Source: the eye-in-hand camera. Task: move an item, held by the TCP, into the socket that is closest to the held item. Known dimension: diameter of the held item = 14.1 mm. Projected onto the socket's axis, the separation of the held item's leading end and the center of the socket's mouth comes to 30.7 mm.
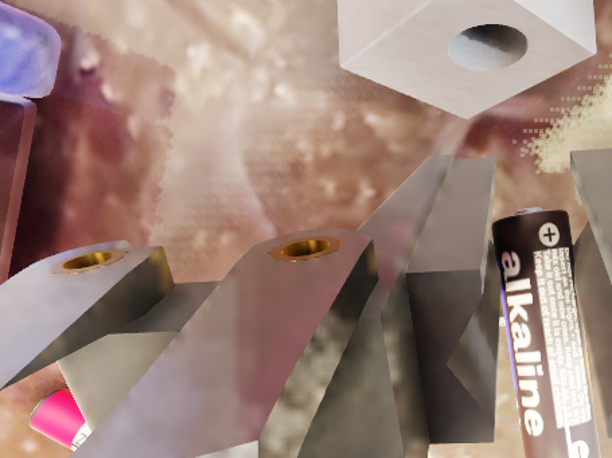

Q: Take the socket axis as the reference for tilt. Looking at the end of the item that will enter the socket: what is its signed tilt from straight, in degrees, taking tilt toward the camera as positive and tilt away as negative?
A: 10°
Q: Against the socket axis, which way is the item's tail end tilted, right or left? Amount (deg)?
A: Right, 5 degrees
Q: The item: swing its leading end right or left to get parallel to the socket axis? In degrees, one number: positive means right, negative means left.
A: 5
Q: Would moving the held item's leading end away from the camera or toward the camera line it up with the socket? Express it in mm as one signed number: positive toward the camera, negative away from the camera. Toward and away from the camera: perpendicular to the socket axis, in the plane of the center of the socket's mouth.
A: 0.7
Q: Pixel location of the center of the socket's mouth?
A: x=488, y=48
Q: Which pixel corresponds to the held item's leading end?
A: x=527, y=209
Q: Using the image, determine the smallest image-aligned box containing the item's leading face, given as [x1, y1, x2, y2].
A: [491, 201, 565, 217]
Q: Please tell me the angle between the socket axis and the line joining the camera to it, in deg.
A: 59 degrees
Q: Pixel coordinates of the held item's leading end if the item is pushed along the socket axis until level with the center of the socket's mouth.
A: x=517, y=48
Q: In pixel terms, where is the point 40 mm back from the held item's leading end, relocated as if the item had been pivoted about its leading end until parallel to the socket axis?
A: x=541, y=431
